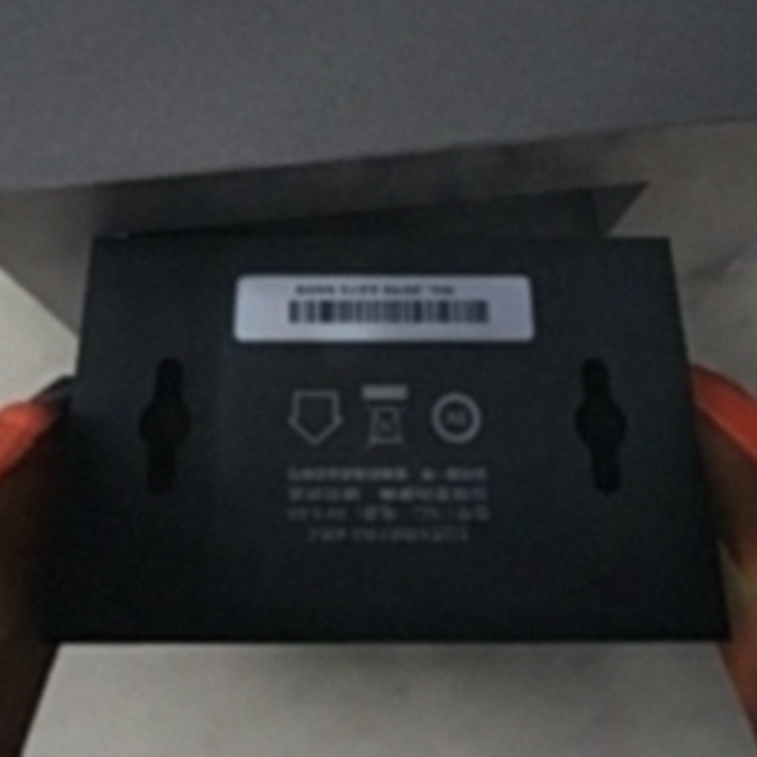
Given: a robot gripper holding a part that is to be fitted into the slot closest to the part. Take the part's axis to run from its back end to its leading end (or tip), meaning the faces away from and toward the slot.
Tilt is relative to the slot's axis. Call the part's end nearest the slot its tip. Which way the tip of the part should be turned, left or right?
It should be turned to the left.
